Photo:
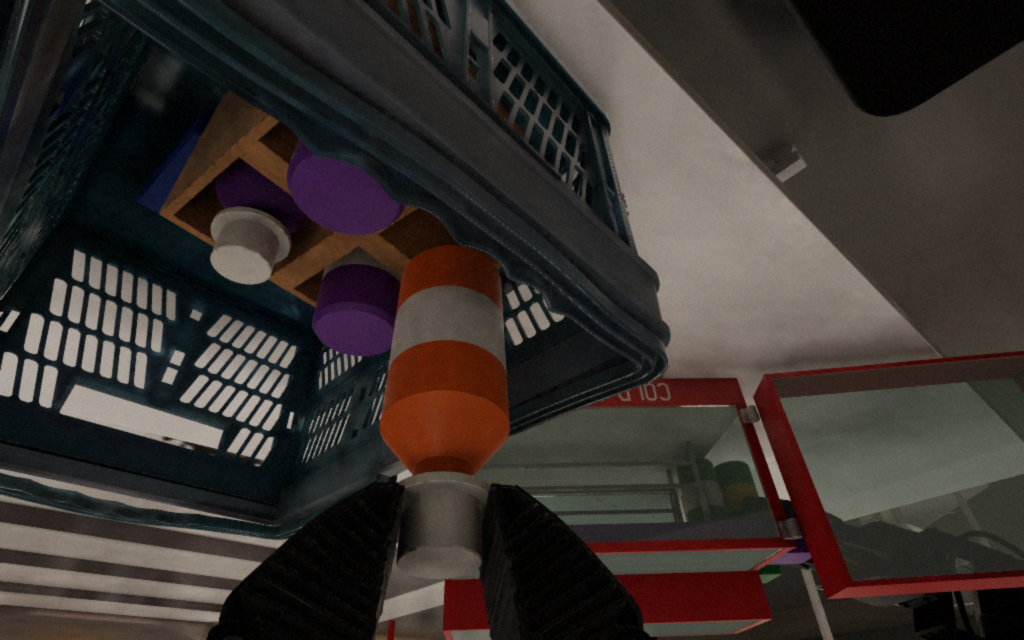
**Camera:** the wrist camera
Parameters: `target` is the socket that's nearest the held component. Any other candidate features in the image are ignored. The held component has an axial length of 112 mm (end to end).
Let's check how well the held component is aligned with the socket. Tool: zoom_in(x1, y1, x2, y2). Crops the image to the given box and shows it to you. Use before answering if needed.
zoom_in(70, 10, 700, 640)
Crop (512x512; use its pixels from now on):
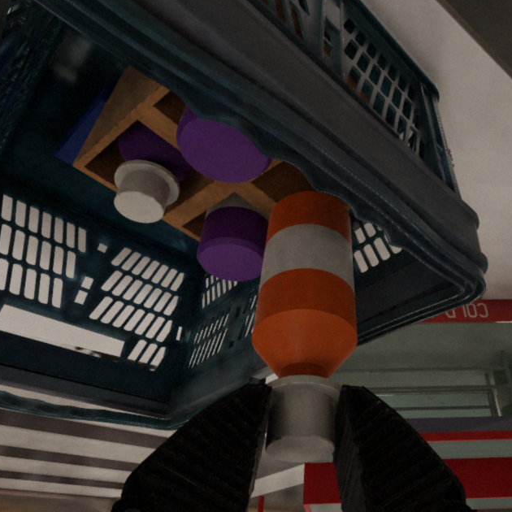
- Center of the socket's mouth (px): (311, 187)
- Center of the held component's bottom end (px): (310, 220)
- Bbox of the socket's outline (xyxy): [249, 138, 370, 227]
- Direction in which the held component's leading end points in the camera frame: [-0.05, -0.70, 0.71]
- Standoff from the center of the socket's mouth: 27.4 mm
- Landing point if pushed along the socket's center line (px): (312, 182)

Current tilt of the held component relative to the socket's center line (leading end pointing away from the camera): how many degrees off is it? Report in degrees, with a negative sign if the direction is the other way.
7

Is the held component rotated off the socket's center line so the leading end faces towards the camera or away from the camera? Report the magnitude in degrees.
7 deg away

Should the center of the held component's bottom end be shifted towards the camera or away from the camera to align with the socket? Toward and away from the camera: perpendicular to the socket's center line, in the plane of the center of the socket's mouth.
Away

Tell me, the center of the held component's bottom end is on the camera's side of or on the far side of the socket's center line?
Camera's side

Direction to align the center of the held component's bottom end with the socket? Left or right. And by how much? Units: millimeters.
0.3 mm left
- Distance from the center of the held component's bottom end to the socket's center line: 3.4 mm
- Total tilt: 7 deg
